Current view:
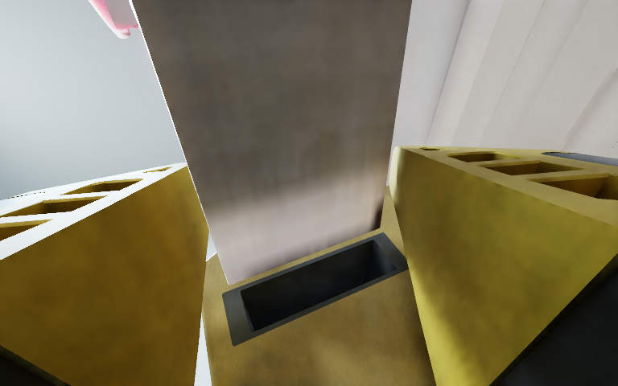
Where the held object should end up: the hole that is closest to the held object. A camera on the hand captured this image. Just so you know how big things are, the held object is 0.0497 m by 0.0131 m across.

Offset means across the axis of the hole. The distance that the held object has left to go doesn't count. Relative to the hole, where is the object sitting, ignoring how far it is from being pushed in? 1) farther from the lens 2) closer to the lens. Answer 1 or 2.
1
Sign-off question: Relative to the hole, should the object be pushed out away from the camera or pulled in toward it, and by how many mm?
In toward the camera, 6 mm
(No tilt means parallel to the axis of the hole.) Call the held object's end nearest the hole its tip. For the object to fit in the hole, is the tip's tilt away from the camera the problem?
No
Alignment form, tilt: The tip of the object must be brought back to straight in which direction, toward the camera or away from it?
The tip must be brought back 6° away from the camera.
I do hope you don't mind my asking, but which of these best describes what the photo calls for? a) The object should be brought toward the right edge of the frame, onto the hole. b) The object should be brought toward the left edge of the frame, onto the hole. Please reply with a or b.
a
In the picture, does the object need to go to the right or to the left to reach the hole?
It needs to go to the right.
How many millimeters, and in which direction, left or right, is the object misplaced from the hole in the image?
5 mm, left
